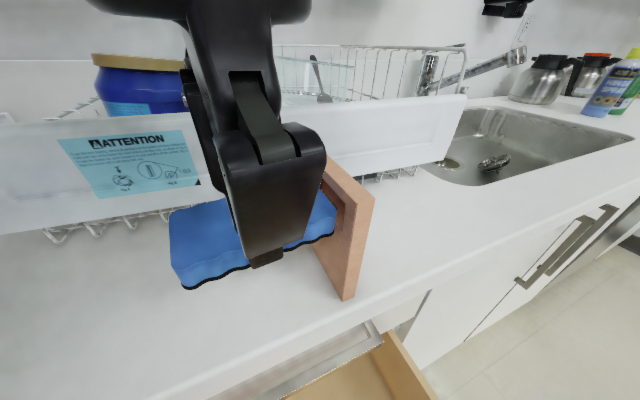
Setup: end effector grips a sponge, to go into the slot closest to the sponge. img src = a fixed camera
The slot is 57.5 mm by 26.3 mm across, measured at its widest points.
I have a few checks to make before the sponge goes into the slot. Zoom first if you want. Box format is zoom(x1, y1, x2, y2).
zoom(140, 70, 450, 380)
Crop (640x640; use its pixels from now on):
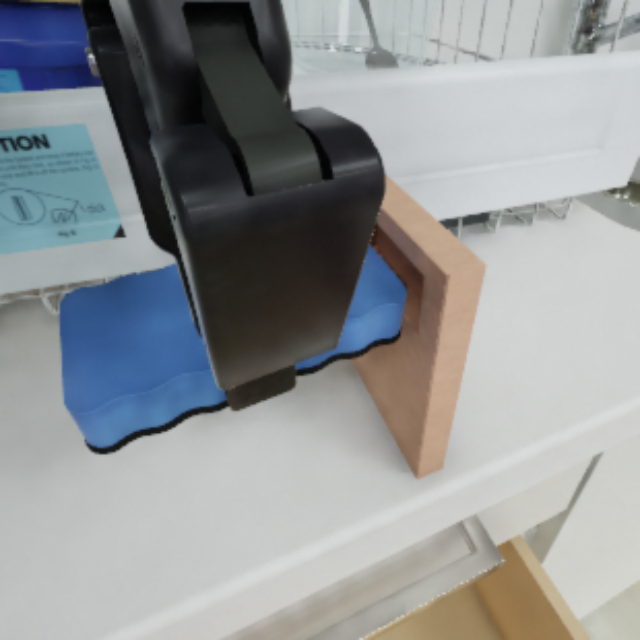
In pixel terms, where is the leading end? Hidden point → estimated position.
(376, 274)
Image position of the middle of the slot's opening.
(384, 262)
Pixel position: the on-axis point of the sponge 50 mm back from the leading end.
(254, 313)
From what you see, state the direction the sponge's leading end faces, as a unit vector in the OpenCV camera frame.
[0.87, -0.27, 0.40]
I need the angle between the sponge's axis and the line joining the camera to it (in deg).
66°
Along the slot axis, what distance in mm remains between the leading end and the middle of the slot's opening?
2 mm
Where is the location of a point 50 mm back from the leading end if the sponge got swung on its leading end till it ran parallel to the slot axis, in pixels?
(251, 306)
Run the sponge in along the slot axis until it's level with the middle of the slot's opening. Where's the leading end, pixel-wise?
(381, 273)
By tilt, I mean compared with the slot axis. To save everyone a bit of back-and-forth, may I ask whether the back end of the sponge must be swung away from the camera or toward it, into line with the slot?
Away
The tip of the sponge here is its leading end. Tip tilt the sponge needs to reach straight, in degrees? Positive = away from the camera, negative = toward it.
-3°
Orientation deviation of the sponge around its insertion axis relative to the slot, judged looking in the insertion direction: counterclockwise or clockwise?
clockwise
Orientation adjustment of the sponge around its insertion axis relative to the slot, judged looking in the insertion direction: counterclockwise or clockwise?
counterclockwise
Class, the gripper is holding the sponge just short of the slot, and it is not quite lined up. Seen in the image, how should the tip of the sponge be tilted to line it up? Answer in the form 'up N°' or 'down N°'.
down 3°
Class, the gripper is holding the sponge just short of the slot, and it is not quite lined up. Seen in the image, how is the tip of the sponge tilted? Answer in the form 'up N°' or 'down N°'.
up 3°
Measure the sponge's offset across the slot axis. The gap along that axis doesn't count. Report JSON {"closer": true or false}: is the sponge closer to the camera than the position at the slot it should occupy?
{"closer": false}
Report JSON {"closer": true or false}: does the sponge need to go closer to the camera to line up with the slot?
{"closer": true}
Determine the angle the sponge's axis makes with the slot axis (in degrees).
4°
